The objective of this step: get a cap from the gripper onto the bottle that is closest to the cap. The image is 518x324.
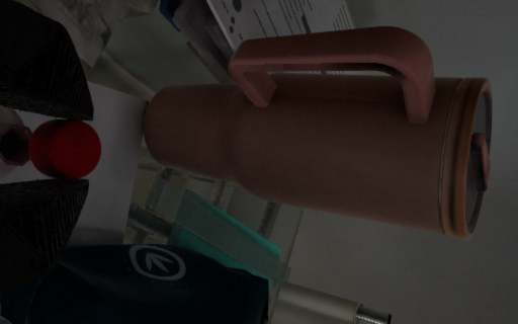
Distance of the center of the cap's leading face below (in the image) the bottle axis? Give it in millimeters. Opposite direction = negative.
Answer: -1.0
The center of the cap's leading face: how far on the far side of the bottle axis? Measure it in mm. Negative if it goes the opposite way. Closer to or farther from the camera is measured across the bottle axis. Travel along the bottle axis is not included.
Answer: +2.4
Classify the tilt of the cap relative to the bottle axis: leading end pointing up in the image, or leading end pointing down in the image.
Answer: down
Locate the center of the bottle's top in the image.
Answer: [17, 145]
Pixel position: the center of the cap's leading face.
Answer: [55, 148]
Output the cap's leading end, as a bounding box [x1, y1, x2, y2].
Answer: [27, 119, 81, 177]
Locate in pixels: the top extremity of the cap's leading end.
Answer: [59, 120]
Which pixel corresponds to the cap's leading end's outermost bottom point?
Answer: [51, 177]
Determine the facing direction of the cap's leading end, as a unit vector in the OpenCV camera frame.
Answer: [-0.82, -0.04, 0.57]
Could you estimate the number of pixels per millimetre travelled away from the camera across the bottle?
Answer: 2.3
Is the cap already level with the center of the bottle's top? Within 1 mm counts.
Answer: no
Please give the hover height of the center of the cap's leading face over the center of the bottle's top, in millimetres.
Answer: 24.5 mm
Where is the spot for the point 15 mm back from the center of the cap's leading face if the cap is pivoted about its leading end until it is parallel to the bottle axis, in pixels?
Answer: [77, 152]
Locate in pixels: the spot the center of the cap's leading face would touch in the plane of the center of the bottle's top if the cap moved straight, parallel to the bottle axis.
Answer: [23, 143]
